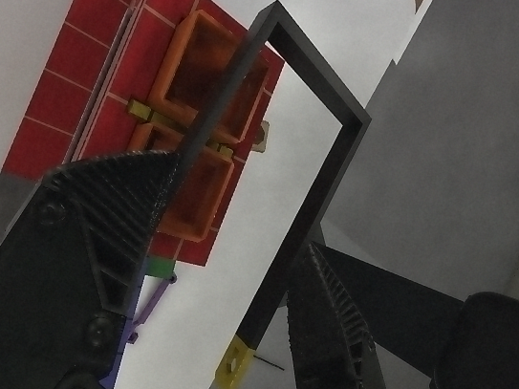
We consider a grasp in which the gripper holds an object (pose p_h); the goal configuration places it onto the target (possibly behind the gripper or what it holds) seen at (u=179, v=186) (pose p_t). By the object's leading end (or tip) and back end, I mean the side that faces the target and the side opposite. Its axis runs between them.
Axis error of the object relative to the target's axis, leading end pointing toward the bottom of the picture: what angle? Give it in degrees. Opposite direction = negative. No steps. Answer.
1

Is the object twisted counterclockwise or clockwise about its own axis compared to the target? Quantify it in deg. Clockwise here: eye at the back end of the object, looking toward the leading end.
clockwise, 9°

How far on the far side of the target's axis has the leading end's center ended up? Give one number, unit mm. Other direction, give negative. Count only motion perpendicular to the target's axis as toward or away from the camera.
27.2

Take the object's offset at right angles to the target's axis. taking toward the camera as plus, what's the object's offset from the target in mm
-27.2 mm

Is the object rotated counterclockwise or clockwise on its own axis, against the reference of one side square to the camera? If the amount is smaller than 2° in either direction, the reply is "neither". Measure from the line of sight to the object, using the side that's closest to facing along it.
clockwise
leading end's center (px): (237, 208)
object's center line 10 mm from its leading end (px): (248, 212)
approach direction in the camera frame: [-0.55, -0.18, 0.82]
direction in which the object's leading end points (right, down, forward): [-0.55, -0.16, 0.82]
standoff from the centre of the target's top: 5.8 mm
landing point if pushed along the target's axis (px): (231, 206)
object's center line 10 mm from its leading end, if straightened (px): (248, 213)
